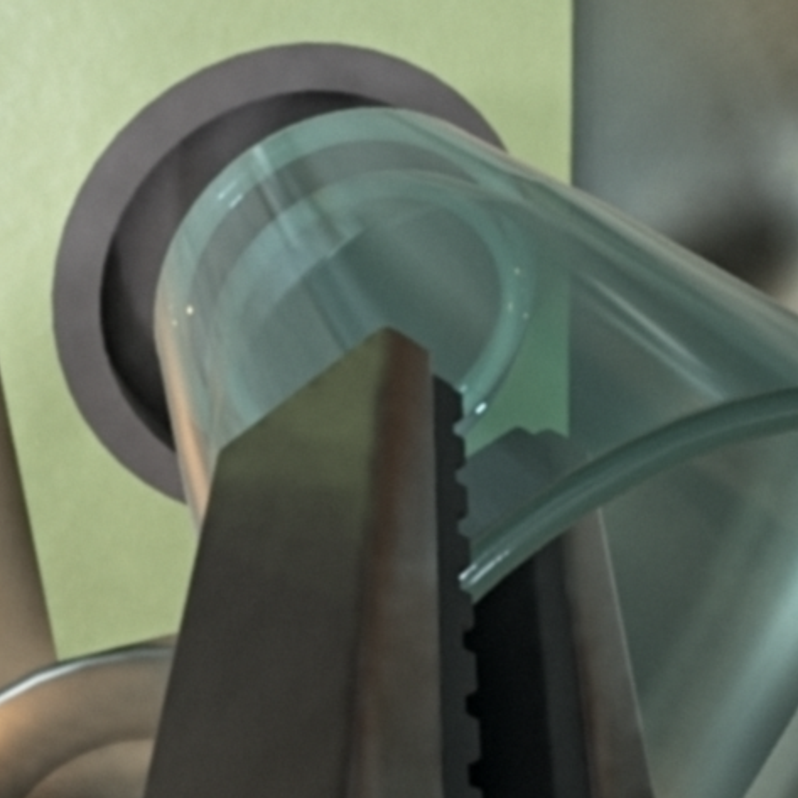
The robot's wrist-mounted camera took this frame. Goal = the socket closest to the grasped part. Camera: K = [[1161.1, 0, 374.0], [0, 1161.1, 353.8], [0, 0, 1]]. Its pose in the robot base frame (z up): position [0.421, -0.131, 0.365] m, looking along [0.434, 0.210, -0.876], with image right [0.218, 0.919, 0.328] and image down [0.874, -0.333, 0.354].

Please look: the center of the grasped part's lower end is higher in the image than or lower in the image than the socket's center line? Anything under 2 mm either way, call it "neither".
neither
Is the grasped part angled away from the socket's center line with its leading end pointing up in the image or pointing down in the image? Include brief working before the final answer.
Leading end at (350, 296)
50 mm back along its center line: (494, 488)
If it were straight, that would be at (491, 438)
The difference has a component of 53.0 px down in the image
At about 8.06 px/mm, that's 53.0 / 8.06 = 6.6 mm
Its back end leans asin(6.6 / 50) = 8° that way, so its leading end points up in the image
Answer: Up
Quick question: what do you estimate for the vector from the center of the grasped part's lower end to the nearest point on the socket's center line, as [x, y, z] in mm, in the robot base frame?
[0.2, -5.0, 0.0]
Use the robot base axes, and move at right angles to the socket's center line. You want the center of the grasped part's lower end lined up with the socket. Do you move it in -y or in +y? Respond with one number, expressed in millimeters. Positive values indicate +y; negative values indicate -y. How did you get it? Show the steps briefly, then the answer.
Move right ≈ -4.8 mm, along [0.23, 0.97, 0.00]
Move down in the image ≈ 1.4 mm, along [0.97, -0.23, 0.00]
y: -4.8 × 0.97 + 1.4 × -0.23 = -5.0 mm
Answer: -5.0
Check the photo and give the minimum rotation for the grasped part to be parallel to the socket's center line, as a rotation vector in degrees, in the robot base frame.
[-1, -8, 0]
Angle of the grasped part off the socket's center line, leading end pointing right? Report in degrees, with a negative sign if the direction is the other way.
-1
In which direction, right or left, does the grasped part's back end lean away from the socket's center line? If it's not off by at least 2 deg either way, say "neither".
neither
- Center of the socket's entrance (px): (310, 299)
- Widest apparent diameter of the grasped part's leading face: 393 px
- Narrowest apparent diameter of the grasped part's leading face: 331 px
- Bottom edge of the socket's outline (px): (314, 482)
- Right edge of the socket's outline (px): (499, 278)
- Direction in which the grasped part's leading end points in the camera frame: [-0.34, -0.47, 0.81]
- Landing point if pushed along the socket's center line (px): (340, 287)
